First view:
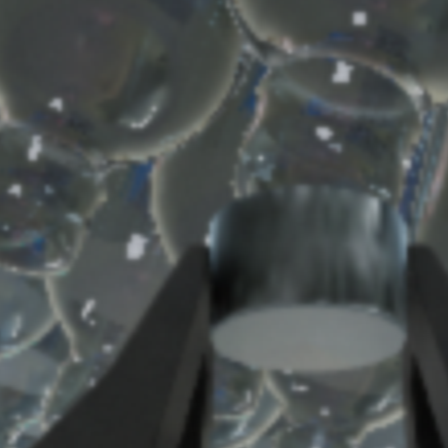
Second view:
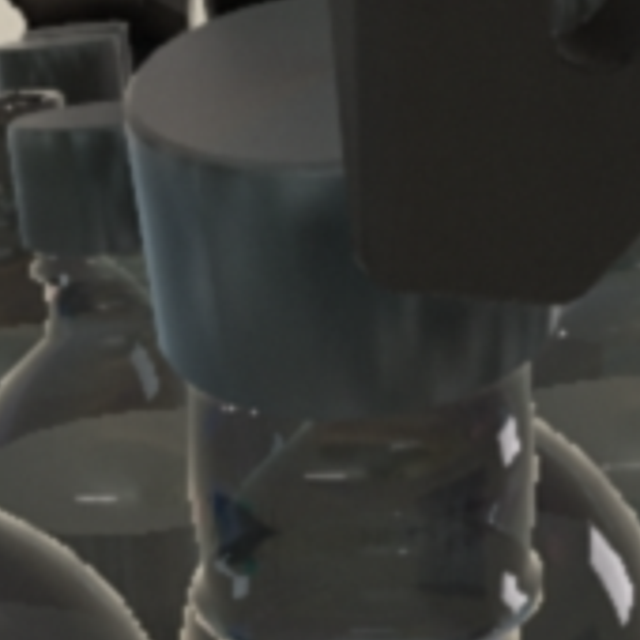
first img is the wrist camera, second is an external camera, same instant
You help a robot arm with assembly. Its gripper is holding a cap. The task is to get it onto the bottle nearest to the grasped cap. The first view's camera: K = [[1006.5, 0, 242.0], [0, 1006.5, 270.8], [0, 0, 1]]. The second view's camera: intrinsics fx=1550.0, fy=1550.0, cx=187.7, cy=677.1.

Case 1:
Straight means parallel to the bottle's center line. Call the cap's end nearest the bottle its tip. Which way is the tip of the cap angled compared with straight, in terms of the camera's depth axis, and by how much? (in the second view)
Away from the camera, 16°
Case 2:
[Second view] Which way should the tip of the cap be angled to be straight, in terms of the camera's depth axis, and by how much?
Toward the camera, 16°
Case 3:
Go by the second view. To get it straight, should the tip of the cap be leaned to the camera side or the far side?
Lean it 16° to the camera side.
